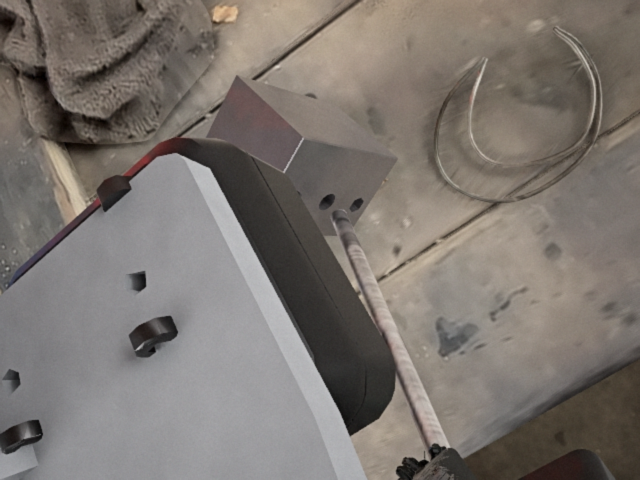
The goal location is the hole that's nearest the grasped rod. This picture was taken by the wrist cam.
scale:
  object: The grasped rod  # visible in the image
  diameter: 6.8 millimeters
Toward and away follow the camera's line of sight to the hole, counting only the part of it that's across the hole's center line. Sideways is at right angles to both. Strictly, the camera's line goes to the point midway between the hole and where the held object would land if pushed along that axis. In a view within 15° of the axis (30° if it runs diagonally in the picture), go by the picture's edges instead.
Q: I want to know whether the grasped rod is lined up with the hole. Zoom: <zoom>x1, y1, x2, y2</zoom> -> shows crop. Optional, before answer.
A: <zoom>300, 170, 400, 270</zoom>
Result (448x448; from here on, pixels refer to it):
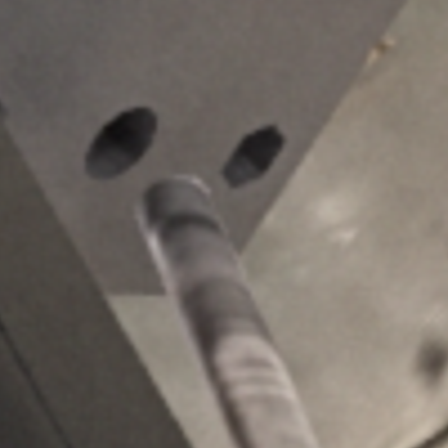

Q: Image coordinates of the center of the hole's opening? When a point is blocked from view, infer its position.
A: [121, 143]

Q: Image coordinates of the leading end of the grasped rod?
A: [172, 204]

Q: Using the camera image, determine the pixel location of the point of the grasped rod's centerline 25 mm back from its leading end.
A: [253, 394]

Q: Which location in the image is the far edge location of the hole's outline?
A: [138, 160]

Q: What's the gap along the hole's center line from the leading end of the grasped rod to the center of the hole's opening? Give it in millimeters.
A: 6.6 mm

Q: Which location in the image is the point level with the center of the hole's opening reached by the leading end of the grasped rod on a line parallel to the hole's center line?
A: [127, 160]

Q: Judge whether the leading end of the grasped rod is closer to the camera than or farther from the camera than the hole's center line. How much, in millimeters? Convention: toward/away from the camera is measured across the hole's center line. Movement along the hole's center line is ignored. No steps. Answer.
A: farther, 2.8 mm

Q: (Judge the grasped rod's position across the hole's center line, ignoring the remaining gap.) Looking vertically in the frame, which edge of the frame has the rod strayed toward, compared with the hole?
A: The bottom edge

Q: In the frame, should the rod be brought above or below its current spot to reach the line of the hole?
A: Above

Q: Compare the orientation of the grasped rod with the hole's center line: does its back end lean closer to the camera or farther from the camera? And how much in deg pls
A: closer, 18°

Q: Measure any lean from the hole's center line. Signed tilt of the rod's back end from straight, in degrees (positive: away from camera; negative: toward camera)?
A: -18°
